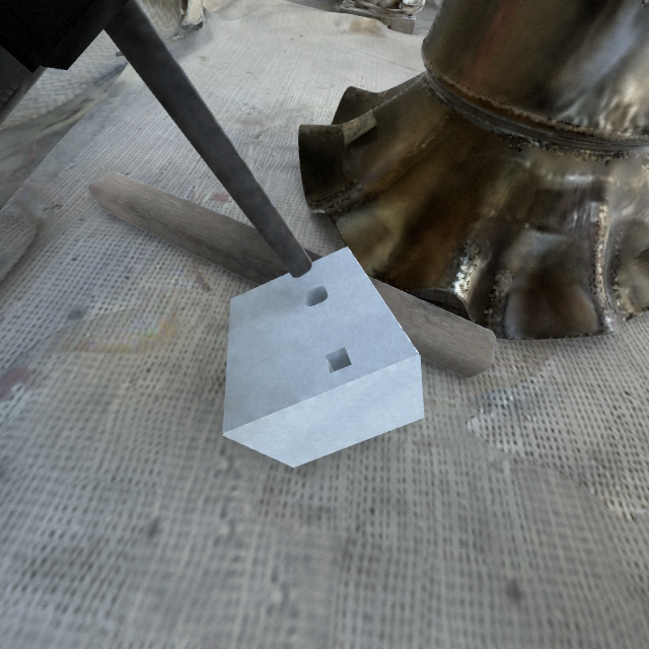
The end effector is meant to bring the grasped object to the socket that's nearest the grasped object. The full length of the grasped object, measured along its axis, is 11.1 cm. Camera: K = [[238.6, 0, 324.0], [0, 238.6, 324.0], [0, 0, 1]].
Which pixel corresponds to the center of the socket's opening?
(315, 296)
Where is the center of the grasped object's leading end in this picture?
(303, 270)
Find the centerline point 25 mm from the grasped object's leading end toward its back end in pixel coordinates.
(245, 190)
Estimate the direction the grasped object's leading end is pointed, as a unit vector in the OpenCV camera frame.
[0.51, 0.66, 0.55]
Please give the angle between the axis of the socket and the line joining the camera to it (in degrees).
51
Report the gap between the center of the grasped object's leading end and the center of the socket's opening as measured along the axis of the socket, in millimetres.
12.5
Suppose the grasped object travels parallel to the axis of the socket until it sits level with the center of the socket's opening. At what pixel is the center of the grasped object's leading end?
(317, 299)
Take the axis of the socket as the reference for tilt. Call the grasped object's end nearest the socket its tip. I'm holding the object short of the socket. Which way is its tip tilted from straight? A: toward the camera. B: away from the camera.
A
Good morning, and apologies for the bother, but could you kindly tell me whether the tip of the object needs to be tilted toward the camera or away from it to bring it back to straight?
Away
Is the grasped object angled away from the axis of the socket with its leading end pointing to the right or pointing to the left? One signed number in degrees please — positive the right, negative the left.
9
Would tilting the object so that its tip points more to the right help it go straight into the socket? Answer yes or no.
no
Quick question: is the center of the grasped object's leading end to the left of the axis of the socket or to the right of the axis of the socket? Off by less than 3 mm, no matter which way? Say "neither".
neither
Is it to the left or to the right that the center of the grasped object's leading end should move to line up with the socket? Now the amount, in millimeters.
0.2 mm left
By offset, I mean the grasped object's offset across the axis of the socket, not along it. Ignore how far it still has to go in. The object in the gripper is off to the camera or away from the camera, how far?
To the camera, 2.0 mm.
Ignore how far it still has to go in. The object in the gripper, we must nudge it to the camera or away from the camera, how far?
Away from the camera, 2.0 mm.
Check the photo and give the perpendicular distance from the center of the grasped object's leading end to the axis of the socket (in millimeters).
2.0
